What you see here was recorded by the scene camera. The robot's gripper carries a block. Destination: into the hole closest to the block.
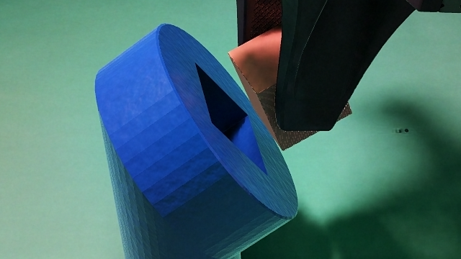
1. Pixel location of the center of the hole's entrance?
(231, 118)
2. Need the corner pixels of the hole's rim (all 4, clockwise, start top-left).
(194, 61), (248, 115), (268, 176), (211, 122)
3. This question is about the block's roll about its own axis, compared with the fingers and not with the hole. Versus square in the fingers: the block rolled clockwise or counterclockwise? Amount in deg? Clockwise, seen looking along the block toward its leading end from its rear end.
counterclockwise, 1 deg
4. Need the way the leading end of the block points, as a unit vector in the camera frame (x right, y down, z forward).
[-0.88, 0.48, -0.05]
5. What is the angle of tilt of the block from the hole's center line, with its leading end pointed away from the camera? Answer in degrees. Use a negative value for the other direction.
-18
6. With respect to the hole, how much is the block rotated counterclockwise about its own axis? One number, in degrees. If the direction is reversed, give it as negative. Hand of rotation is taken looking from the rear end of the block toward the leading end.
0
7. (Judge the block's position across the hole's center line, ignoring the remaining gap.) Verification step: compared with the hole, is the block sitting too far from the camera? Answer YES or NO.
YES
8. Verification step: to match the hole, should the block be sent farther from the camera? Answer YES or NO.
NO
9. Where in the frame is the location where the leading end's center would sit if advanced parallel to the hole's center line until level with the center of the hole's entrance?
(232, 116)
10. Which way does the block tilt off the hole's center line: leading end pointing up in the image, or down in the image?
up
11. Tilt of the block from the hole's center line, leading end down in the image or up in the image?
up
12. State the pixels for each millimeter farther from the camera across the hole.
0.7
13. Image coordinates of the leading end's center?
(254, 101)
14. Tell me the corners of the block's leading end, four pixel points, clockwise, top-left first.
(227, 52), (256, 94), (282, 151), (253, 108)
